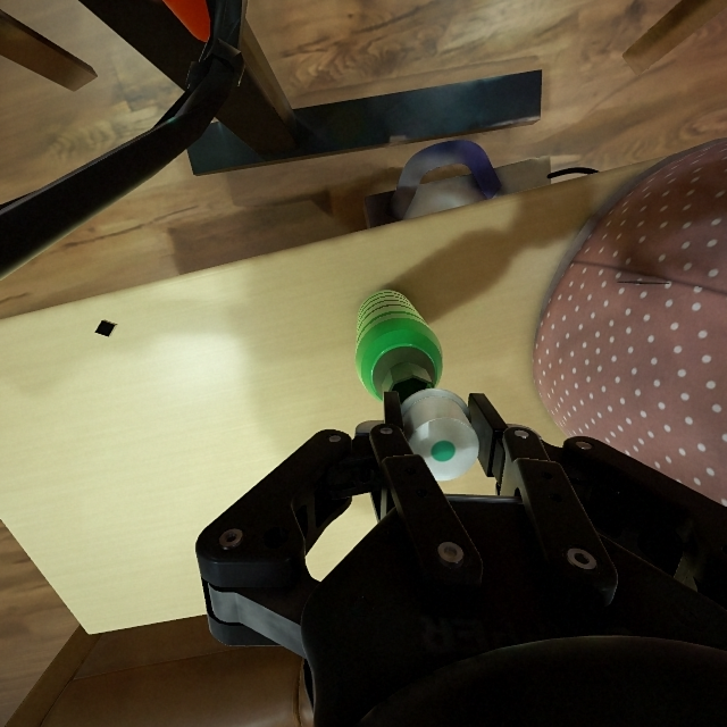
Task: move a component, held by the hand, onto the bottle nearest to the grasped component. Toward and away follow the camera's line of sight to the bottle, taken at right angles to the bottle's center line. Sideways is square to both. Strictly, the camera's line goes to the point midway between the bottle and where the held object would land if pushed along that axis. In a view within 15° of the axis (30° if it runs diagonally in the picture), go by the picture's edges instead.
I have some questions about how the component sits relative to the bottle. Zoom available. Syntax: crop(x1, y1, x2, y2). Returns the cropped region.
crop(360, 330, 490, 460)
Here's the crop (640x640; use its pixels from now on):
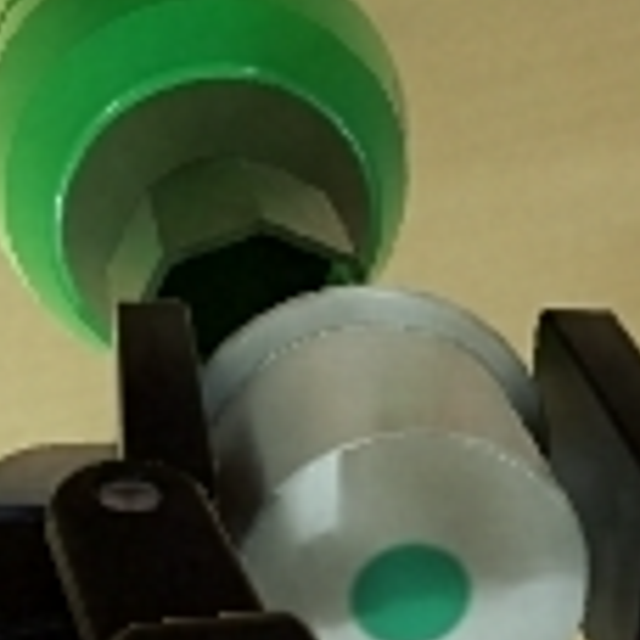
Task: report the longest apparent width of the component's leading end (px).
378 px
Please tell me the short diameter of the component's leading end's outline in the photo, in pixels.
330 px
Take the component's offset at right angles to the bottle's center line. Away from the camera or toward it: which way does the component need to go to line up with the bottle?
toward
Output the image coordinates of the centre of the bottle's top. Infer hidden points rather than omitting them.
[252, 347]
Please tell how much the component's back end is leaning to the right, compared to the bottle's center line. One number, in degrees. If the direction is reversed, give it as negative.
0
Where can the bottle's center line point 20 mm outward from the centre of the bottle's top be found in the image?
[282, 439]
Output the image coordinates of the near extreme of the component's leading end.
[298, 292]
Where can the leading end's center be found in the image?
[356, 455]
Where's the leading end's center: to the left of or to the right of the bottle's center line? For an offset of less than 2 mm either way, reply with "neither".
right
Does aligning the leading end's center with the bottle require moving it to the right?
no
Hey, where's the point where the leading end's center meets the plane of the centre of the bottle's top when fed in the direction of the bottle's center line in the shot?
[314, 351]
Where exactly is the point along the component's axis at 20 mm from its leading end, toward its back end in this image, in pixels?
[402, 573]
